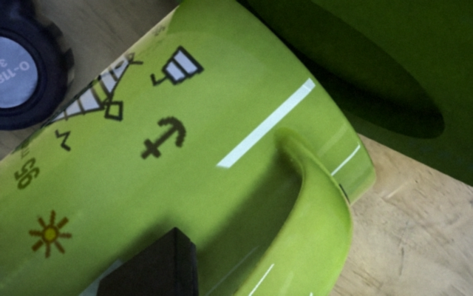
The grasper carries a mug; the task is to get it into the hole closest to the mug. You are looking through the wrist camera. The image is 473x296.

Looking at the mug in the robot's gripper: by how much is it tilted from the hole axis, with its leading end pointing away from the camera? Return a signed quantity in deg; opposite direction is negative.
2
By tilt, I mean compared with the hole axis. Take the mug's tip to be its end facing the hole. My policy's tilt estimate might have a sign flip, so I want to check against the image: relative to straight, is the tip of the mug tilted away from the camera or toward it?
The tip is tilted away from the camera.
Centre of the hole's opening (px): (318, 62)
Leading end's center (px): (284, 89)
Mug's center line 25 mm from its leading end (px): (227, 139)
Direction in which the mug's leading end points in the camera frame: [0.75, -0.67, 0.02]
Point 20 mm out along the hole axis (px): (282, 113)
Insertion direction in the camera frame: [0.57, -0.82, 0.00]
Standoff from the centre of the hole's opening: 1.3 cm
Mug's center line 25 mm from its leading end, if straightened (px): (241, 151)
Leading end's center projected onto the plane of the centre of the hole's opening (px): (306, 58)
